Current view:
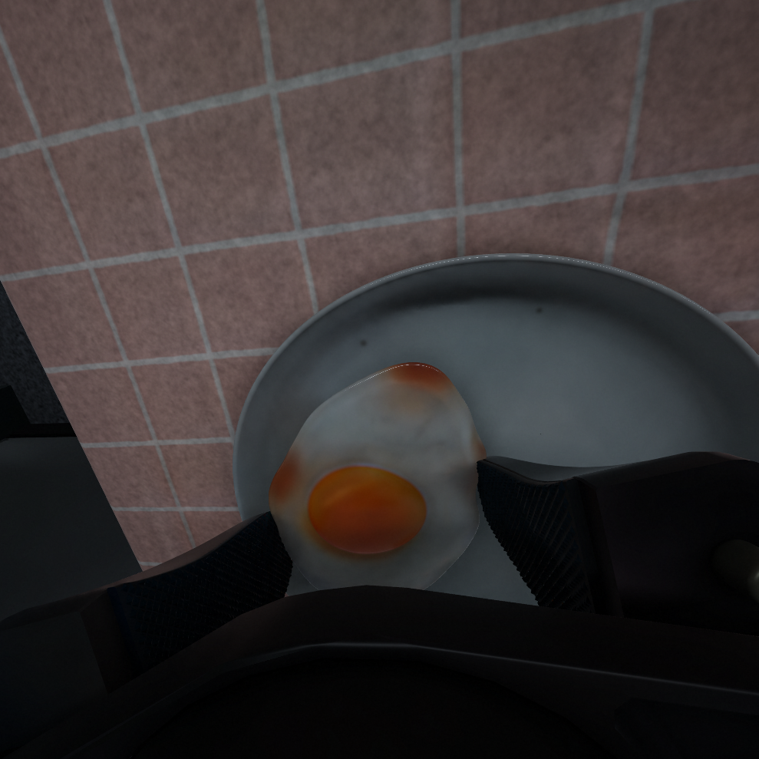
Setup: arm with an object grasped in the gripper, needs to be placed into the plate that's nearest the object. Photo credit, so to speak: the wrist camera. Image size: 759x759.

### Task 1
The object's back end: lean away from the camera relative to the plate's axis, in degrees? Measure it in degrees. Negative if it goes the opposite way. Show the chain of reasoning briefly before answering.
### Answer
Leading end at [379, 503]
10 mm back along its center line: [382, 526]
If it were straight, that would be at [375, 526]
The difference has a component of 0.3 px closer to the camera
At about 2.52 px/mm, that's 0.3 / 2.52 = 0.1 mm
Its back end leans asin(0.1 / 10) = 1° that way, so its leading end points farther from the camera
So: -1

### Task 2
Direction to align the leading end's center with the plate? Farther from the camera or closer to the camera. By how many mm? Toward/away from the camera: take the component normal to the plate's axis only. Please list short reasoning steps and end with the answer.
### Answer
Leading end at [379, 503], plate at [474, 528]
Gap along the axis ≈ 8.6 mm
Pushed straight in, it lands at [383, 486]
Its miss has a component of 34.2 px closer to the camera
Scale that way ≈ 2.24 px/mm
Offset = 34.2 / 2.24 = 15.3 mm
So: farther, 15.3 mm

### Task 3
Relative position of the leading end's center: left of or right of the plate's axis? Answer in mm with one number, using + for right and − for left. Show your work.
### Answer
Leading end at [379, 503], plate at [474, 528]
Gap along the axis ≈ 8.6 mm
Pushed straight in, it lands at [383, 486]
Its miss has a component of 92.8 px left
Scale that way ≈ 2.91 px/mm
Offset = 92.8 / 2.91 = 31.9 mm
So: -31.9

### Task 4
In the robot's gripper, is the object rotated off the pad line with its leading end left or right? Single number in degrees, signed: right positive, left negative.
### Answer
-1

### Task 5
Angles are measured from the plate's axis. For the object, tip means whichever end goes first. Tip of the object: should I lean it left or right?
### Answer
Right.
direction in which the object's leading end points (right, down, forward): [-0.05, -0.38, 0.92]
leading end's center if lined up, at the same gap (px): [477, 548]
